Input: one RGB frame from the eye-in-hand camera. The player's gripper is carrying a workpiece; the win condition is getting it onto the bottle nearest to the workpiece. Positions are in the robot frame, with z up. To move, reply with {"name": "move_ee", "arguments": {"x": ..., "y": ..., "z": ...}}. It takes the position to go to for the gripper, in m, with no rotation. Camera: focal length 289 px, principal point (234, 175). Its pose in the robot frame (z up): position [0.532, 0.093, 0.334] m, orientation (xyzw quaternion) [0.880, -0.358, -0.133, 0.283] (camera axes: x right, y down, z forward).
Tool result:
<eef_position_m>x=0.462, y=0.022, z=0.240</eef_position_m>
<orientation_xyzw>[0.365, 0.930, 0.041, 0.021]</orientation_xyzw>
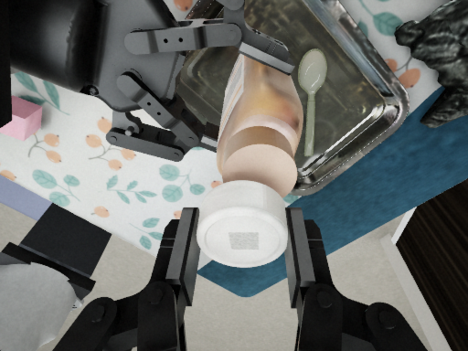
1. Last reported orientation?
[0.365, 0.930, 0.041, 0.021]

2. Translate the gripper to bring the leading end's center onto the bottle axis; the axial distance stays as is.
{"name": "move_ee", "arguments": {"x": 0.477, "y": 0.026, "z": 0.240}}

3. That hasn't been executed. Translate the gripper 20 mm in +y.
{"name": "move_ee", "arguments": {"x": 0.462, "y": 0.042, "z": 0.240}}
